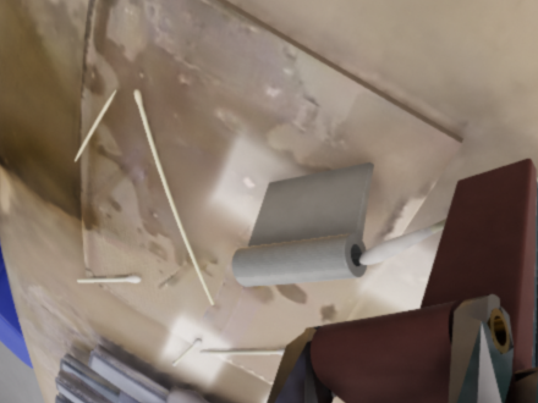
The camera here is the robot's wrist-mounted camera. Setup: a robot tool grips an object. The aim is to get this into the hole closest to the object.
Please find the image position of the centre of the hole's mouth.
(356, 255)
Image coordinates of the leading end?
(360, 261)
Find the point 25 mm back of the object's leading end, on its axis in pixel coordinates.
(440, 225)
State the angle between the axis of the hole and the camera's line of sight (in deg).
60
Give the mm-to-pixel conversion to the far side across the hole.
1.8
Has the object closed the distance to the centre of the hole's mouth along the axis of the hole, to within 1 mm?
Yes
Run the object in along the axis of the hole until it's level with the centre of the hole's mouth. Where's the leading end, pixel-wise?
(358, 261)
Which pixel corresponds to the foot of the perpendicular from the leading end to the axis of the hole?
(357, 255)
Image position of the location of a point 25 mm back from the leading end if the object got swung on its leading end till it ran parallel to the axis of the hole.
(444, 250)
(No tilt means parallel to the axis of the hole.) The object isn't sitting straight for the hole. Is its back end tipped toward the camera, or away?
Away
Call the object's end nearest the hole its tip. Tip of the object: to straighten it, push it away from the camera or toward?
Away
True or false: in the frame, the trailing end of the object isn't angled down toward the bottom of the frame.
True
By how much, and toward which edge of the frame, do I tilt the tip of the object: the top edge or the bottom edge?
15° toward the top edge
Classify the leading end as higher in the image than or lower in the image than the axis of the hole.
Lower
